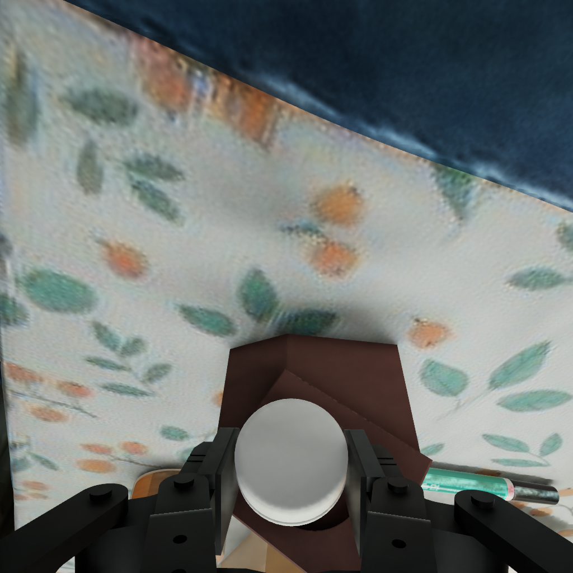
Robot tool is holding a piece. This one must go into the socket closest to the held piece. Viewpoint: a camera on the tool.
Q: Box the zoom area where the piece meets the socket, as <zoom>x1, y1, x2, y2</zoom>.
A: <zoom>120, 283, 410, 573</zoom>
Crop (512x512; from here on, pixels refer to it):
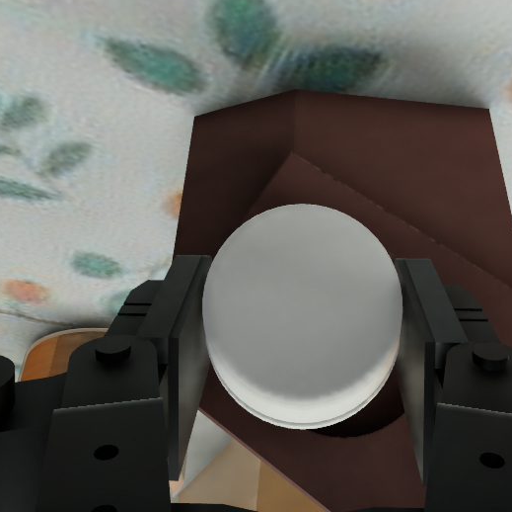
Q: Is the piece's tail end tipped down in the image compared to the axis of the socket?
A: no
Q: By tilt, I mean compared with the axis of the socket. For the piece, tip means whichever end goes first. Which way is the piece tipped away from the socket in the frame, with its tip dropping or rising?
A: dropping
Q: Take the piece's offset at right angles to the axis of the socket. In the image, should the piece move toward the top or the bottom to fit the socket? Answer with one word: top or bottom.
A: top
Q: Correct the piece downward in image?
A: No
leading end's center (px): [302, 320]
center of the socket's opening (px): [340, 329]
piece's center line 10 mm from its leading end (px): [302, 303]
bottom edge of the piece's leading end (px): [303, 430]
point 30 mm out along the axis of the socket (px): [342, 301]
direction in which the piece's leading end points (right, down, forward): [0.02, 0.64, 0.77]
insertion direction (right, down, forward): [0.04, 0.54, 0.84]
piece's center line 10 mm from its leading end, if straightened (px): [301, 309]
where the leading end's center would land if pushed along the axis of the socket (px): [307, 346]
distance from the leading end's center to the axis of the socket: 8 mm
